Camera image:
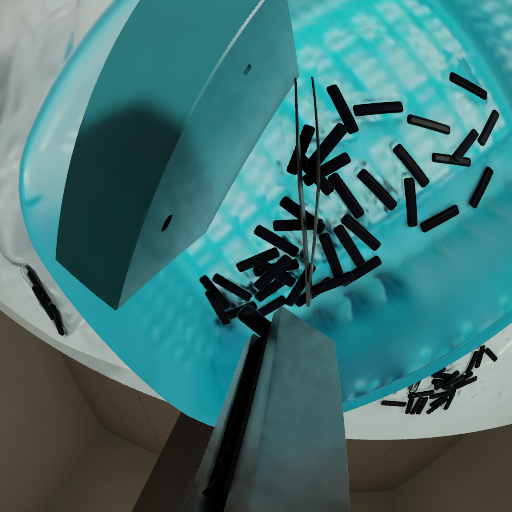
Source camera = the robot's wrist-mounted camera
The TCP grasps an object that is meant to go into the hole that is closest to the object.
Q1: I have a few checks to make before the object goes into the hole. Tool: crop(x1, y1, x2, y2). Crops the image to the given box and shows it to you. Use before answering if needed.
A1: crop(40, 110, 290, 360)
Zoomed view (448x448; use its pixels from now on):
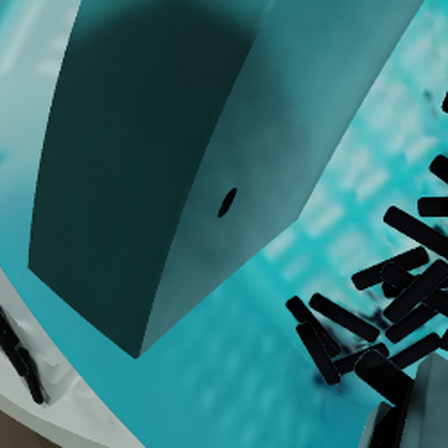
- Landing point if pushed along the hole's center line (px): (190, 246)
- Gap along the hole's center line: 32.9 mm
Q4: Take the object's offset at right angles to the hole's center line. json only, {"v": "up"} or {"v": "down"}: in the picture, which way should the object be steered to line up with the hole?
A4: {"v": "up"}
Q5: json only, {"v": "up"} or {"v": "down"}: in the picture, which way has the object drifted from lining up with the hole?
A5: {"v": "down"}
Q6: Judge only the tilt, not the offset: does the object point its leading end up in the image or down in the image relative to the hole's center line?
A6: Up
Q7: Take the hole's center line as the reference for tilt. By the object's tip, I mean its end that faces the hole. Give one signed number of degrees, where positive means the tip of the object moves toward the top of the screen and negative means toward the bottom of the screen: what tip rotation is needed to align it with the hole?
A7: -8
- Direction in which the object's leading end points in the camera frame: [-0.77, -0.63, 0.04]
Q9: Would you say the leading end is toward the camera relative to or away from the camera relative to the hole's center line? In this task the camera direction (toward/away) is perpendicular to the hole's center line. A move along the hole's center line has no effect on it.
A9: Toward
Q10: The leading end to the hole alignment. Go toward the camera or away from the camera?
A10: Away
